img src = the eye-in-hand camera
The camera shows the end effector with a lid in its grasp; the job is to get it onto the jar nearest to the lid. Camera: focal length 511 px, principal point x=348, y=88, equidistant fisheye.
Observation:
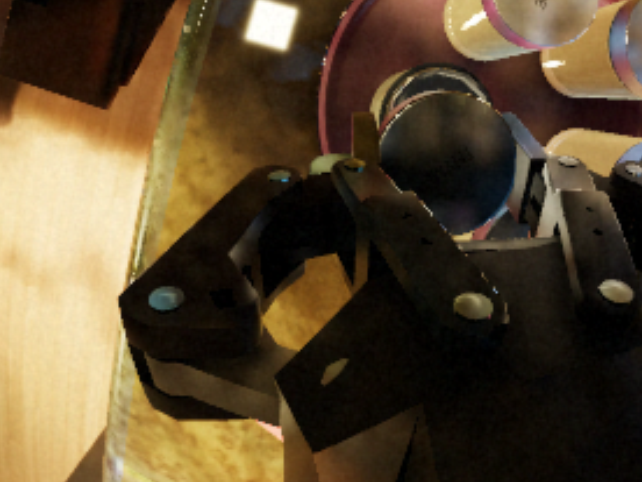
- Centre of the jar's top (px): x=443, y=123
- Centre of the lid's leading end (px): x=439, y=159
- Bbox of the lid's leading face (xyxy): [370, 90, 505, 226]
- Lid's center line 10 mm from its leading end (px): x=446, y=164
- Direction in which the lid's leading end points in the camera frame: [-0.01, -0.01, 1.00]
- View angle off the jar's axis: 11.2°
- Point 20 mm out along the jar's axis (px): x=455, y=128
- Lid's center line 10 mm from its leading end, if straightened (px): x=445, y=164
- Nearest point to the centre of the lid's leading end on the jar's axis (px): x=452, y=127
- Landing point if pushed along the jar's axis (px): x=432, y=154
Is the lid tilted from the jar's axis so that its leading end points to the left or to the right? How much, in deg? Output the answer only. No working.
Left, 0.5°
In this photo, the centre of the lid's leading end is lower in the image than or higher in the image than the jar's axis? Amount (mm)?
Lower, 10.3 mm
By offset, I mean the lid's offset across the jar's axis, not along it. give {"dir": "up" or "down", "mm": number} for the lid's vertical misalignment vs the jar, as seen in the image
{"dir": "down", "mm": 10.3}
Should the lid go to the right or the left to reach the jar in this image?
The right
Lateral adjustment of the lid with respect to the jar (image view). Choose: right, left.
Right
